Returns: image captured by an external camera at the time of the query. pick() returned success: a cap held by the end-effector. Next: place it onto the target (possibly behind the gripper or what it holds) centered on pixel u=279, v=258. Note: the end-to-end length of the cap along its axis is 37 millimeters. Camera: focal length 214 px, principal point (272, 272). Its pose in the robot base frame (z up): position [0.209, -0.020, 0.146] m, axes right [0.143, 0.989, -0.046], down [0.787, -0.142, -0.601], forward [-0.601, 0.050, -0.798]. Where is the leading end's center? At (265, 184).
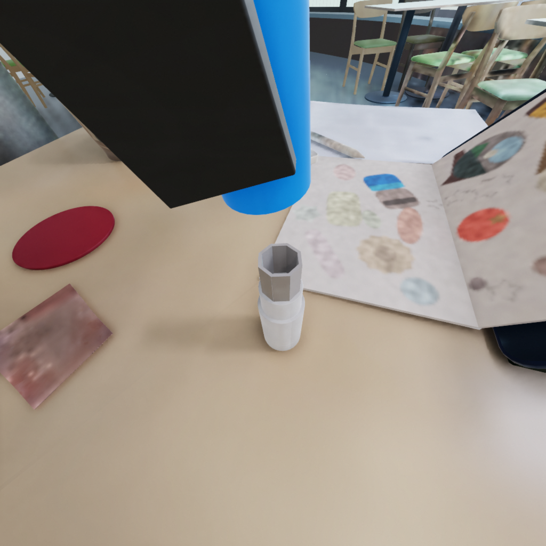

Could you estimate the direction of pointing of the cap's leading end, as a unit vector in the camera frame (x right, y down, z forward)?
[0.16, 0.53, 0.83]

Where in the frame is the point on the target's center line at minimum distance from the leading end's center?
(277, 176)

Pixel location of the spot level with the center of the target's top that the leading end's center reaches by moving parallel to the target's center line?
(272, 265)

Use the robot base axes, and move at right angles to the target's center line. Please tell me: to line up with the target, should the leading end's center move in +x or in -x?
-x

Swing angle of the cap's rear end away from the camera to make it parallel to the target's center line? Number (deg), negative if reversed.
+4.1

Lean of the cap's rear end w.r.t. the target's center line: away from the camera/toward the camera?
toward

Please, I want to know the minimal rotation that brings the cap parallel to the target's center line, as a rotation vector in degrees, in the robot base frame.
[-7, -3, 0]

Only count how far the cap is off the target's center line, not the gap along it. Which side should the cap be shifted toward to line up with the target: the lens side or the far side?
the far side

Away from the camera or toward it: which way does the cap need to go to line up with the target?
away

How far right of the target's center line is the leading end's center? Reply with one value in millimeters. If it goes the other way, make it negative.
-3.3

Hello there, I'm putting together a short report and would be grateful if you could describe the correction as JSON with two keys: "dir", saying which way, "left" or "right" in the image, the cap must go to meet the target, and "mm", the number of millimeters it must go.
{"dir": "right", "mm": 3.3}

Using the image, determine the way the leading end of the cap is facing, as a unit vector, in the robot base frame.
[-0.06, 0.12, -0.99]
